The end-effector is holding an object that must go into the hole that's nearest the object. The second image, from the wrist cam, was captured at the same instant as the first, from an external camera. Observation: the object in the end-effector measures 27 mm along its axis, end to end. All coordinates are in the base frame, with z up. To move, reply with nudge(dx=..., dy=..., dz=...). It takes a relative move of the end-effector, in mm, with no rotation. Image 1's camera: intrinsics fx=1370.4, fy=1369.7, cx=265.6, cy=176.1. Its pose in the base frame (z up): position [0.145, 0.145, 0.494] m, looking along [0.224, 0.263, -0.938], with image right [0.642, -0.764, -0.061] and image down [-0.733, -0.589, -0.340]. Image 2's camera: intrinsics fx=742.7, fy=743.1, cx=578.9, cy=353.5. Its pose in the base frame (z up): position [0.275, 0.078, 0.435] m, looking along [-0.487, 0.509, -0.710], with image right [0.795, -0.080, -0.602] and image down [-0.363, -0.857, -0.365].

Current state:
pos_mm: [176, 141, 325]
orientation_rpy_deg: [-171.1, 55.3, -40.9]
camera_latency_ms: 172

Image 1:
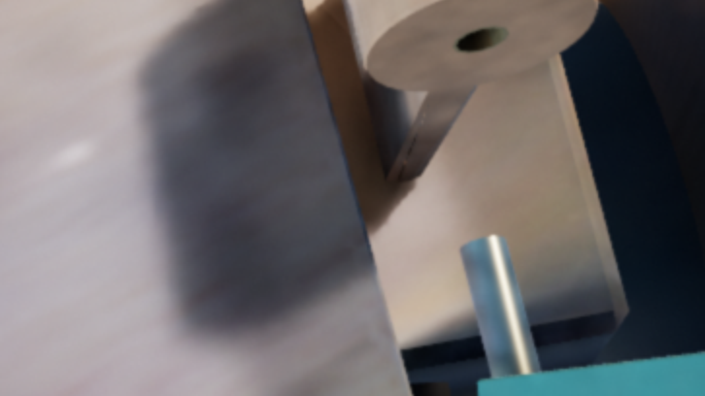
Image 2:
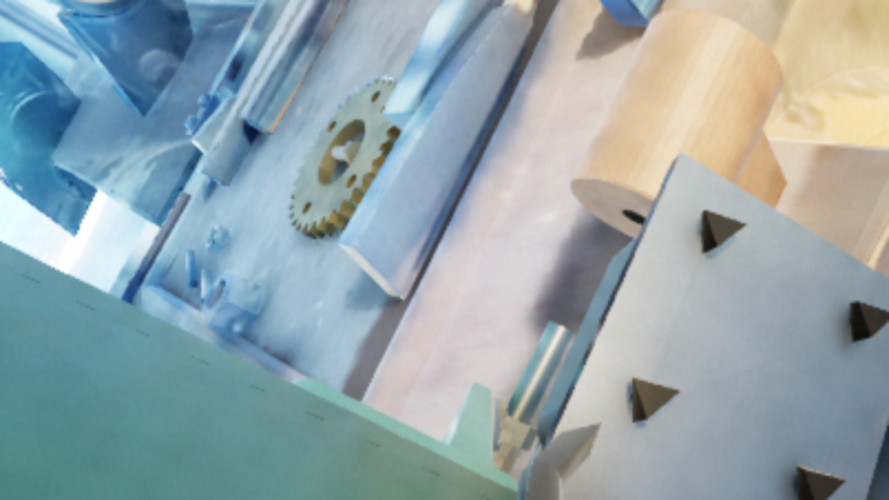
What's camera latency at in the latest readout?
172 ms
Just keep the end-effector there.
nudge(dx=0, dy=0, dz=0)
